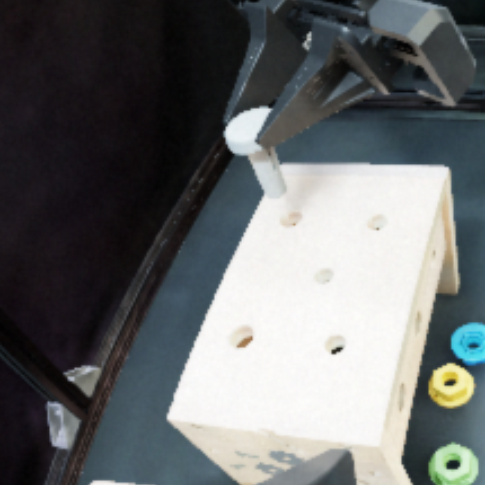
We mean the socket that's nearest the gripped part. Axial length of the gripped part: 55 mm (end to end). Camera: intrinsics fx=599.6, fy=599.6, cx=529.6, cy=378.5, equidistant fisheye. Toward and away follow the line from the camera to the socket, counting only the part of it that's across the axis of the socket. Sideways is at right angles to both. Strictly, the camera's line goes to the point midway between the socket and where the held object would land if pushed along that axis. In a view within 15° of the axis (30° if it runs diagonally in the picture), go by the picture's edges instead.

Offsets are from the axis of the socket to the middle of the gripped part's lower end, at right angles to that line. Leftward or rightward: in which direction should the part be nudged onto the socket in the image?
Rightward
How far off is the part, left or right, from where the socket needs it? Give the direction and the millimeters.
3 mm left
